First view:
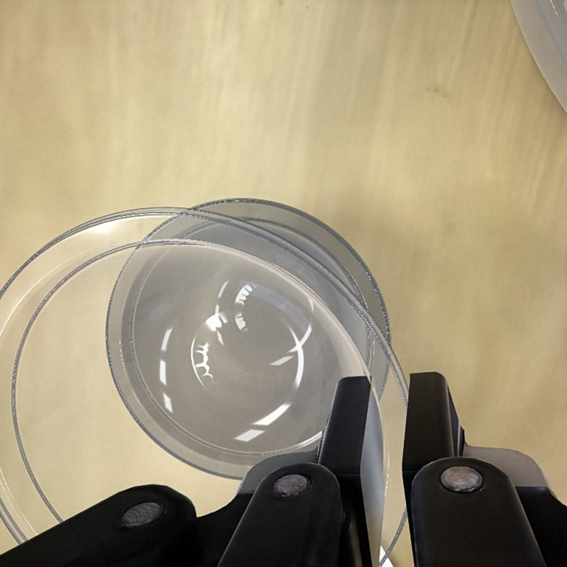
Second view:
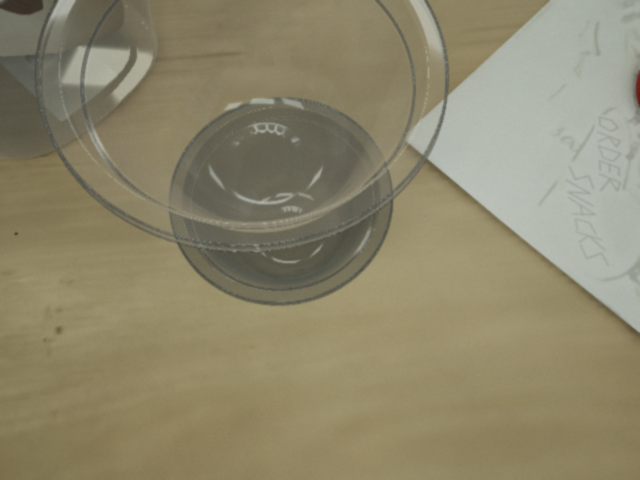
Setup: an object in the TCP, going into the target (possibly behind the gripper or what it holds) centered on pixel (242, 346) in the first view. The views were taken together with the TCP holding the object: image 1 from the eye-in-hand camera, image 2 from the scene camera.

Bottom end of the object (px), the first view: (241, 358)
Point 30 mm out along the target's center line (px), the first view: (220, 375)
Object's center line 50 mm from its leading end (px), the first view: (181, 438)
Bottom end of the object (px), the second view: (266, 158)
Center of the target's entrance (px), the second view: (281, 191)
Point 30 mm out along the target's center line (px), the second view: (273, 155)
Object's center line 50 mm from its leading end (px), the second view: (252, 62)
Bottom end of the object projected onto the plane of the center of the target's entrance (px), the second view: (273, 183)
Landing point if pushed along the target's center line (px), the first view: (255, 339)
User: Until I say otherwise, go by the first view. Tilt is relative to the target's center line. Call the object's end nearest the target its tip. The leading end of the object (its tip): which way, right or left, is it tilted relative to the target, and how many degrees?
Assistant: Right, 3°
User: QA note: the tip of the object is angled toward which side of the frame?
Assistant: Right
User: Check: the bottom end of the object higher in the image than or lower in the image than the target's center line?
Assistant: Higher
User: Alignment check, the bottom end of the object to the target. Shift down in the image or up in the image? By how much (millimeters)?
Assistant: Down, 2.5 mm
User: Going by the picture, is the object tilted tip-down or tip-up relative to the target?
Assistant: tip-up
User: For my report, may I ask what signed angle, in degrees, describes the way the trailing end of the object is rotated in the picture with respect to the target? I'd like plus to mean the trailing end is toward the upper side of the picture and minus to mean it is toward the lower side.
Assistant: -3°
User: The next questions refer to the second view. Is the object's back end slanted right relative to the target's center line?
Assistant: Yes
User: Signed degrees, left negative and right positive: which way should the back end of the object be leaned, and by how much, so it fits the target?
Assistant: -3°
